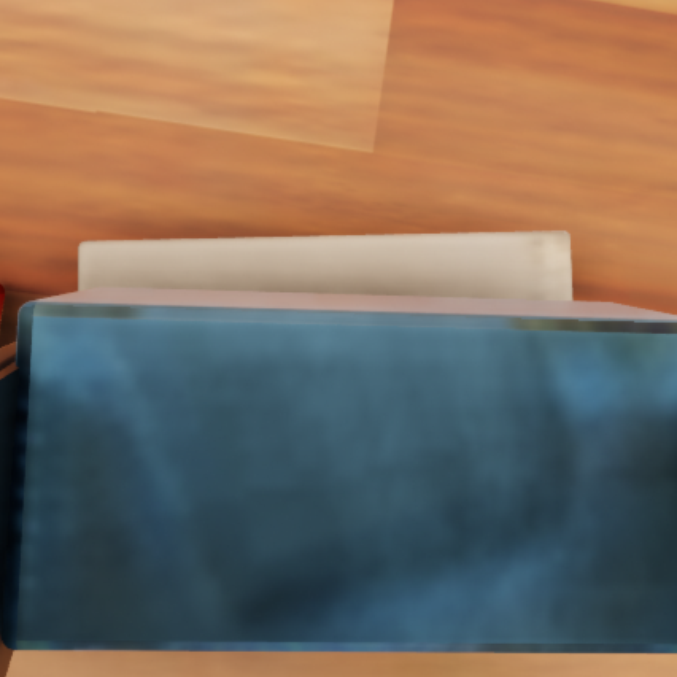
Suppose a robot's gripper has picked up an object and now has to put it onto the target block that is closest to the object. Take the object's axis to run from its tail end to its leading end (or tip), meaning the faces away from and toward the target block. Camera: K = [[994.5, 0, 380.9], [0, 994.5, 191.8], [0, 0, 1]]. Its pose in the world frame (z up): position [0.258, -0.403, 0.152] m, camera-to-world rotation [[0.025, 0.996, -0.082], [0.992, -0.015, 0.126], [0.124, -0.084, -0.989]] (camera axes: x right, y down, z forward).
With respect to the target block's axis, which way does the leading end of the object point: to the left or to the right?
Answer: right
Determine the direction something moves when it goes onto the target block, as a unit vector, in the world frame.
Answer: [0.00, 0.00, -1.00]
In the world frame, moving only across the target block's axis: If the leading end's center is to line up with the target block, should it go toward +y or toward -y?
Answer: -y
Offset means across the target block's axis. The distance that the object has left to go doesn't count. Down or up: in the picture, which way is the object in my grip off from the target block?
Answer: down
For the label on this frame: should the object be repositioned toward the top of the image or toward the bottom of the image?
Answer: Top
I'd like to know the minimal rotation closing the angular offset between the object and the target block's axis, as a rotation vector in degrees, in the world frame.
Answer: [-3, -2, 0]
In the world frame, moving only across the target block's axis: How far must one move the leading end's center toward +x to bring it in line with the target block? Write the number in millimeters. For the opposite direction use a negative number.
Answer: -6.7
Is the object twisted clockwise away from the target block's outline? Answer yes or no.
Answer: Yes
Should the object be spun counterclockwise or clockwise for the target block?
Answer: Counterclockwise
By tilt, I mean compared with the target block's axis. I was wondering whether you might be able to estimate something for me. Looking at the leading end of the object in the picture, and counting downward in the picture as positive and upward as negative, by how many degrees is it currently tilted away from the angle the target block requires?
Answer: -2°
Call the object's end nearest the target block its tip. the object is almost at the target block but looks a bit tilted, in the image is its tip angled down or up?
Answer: its tip is angled up.
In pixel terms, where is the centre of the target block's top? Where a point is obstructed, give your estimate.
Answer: [335, 355]
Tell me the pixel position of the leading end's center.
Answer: [354, 420]
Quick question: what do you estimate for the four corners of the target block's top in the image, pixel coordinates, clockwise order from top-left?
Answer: [74, 237], [574, 228], [584, 467], [74, 494]
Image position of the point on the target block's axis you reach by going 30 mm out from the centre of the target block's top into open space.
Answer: [360, 380]
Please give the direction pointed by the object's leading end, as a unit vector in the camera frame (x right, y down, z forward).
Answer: [-0.07, 0.05, 1.00]
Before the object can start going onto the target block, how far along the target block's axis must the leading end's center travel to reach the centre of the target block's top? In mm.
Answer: Can't tell exactly when looking along the axis: roughly 3 to 17 mm. A side view would settle it.
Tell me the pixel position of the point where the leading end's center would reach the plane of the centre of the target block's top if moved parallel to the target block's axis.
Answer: [347, 410]
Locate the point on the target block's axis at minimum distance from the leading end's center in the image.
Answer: [340, 361]
